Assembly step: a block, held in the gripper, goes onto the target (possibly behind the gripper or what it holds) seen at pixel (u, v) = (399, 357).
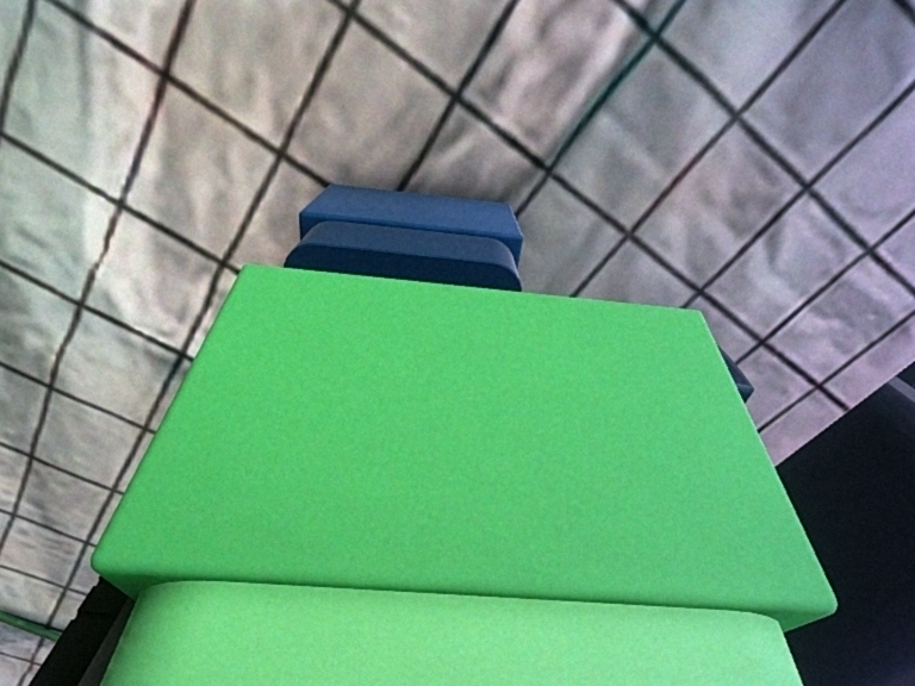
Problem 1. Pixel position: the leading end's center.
(454, 416)

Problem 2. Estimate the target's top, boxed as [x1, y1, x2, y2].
[279, 237, 529, 450]

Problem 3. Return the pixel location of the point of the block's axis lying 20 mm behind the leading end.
(451, 525)

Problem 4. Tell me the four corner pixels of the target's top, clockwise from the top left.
(279, 237), (529, 264), (492, 450), (293, 433)

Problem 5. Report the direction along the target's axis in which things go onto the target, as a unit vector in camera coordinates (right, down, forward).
[0.00, -0.50, 0.87]

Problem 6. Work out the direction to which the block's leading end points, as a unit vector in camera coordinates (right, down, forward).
[0.02, -0.73, 0.68]

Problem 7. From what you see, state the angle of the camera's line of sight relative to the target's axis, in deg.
32

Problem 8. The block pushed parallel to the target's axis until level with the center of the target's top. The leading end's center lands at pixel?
(454, 313)

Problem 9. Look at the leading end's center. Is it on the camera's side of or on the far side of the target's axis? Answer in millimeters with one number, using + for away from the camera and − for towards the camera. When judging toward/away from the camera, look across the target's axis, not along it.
-15

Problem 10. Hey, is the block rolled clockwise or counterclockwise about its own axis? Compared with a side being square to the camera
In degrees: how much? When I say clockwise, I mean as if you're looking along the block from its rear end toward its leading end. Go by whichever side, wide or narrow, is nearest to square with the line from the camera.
5 deg clockwise

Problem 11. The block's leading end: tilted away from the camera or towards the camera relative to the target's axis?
towards

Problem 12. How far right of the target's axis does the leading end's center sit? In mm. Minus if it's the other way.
13

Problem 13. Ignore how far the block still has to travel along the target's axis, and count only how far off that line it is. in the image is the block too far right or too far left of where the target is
too far right
